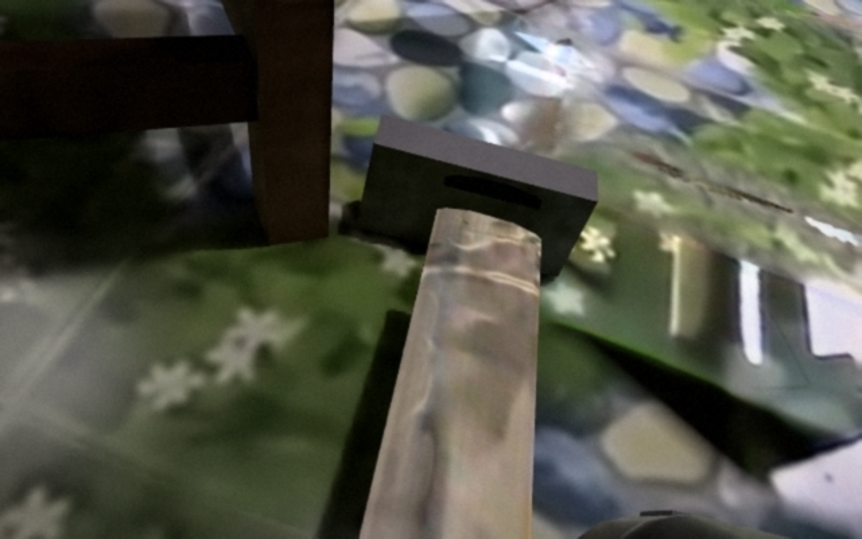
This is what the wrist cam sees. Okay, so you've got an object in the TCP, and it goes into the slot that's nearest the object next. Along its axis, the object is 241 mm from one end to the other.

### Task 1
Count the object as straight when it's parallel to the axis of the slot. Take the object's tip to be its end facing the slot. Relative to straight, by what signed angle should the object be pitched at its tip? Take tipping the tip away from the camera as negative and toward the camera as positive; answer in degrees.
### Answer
+11°
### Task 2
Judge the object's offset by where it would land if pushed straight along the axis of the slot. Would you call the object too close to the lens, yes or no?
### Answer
Yes
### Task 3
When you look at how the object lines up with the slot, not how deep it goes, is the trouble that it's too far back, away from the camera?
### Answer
No
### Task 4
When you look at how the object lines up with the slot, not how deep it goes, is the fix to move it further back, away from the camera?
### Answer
Yes
